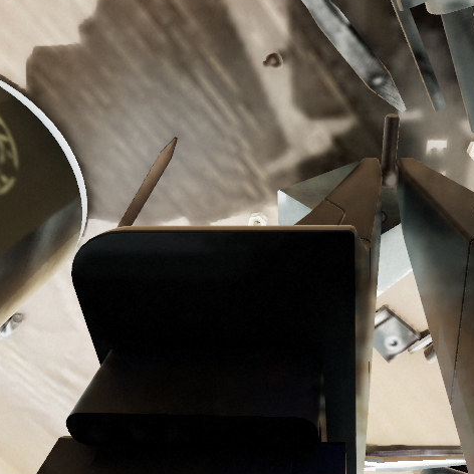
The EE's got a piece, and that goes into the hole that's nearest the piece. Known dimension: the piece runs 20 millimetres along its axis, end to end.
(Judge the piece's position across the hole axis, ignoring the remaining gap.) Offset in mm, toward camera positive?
-4 mm
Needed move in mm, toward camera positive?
4 mm
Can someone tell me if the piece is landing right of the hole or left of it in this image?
It's landing right of it.
